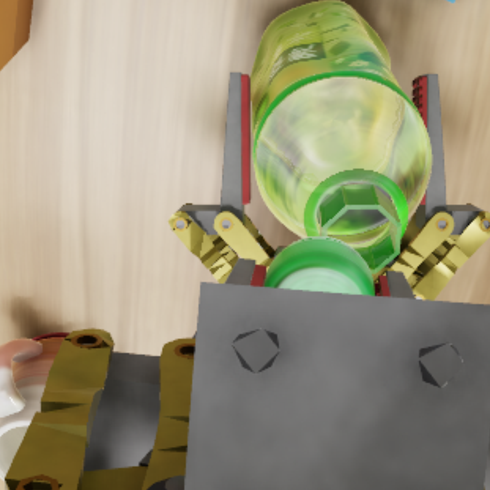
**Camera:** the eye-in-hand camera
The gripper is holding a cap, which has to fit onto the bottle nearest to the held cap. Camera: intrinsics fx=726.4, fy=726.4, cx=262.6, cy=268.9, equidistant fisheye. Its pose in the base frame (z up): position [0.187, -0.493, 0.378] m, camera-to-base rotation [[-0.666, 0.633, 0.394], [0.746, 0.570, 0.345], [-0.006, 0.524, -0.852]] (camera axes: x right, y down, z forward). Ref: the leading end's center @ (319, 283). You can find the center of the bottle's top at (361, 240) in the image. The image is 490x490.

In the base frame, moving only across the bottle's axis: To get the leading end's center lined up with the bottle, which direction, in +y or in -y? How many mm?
5.2 mm +y
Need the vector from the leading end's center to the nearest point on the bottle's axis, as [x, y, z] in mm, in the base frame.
[-13.3, 5.2, 0.0]
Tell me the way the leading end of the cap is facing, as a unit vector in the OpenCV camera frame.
[0.09, -0.38, 0.92]
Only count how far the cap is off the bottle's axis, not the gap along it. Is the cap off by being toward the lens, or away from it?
Away from the lens, 3.8 mm.
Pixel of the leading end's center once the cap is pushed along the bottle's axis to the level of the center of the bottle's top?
(316, 259)
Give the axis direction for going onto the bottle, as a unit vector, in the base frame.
[0.00, 0.00, -1.00]
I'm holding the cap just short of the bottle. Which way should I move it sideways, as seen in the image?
Right.
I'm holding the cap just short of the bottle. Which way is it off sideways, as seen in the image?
Left.
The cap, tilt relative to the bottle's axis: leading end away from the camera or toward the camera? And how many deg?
10 degrees away
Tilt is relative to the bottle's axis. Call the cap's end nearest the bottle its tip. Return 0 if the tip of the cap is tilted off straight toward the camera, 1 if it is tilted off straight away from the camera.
1
